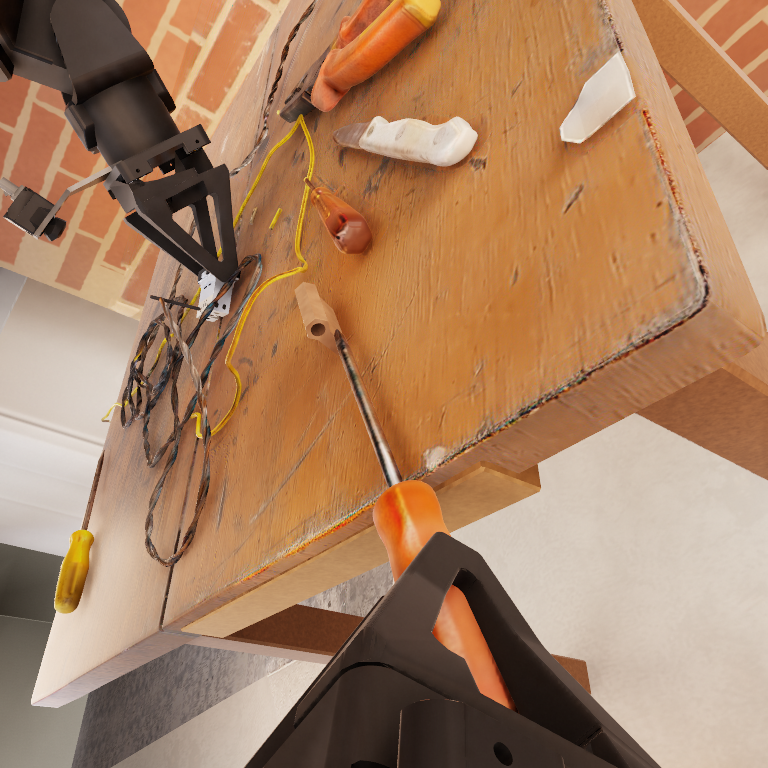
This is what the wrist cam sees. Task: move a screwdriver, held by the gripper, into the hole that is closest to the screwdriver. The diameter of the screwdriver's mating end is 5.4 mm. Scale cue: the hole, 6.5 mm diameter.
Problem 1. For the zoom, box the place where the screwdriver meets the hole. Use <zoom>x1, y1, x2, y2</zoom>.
<zoom>290, 280, 390, 380</zoom>
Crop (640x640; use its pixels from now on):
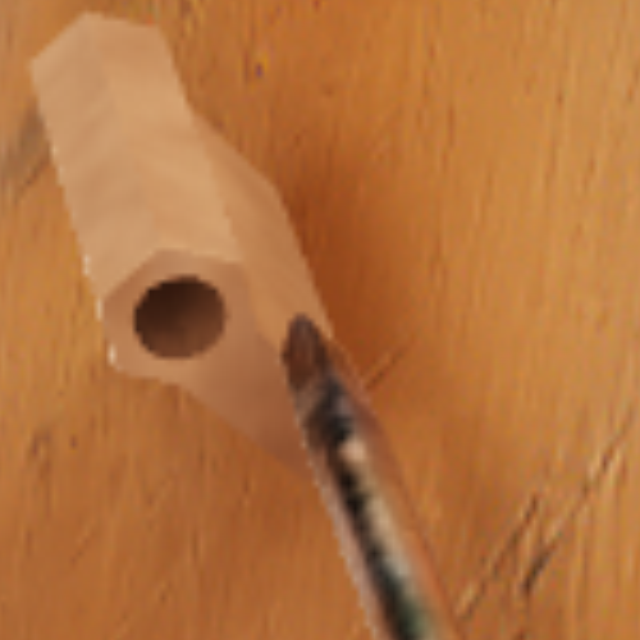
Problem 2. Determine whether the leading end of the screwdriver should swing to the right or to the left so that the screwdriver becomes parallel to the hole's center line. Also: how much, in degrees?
Right, 0.4°
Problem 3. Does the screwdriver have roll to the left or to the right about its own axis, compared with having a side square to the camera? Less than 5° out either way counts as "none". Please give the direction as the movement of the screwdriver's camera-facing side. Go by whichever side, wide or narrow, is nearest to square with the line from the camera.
Left
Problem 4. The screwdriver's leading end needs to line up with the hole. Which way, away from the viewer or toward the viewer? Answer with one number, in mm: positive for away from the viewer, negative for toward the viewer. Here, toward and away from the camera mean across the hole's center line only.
-2.8
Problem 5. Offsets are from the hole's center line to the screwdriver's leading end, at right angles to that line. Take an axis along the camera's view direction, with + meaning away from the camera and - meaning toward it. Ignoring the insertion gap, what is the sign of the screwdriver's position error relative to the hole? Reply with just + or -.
+
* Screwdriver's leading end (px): (299, 319)
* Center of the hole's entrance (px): (180, 318)
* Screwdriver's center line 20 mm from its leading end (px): (359, 473)
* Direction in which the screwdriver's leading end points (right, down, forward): [-0.25, -0.57, 0.78]
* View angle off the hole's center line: 30.8°
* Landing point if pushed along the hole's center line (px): (298, 315)
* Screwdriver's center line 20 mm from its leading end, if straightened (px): (355, 469)
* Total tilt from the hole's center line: 1.0°
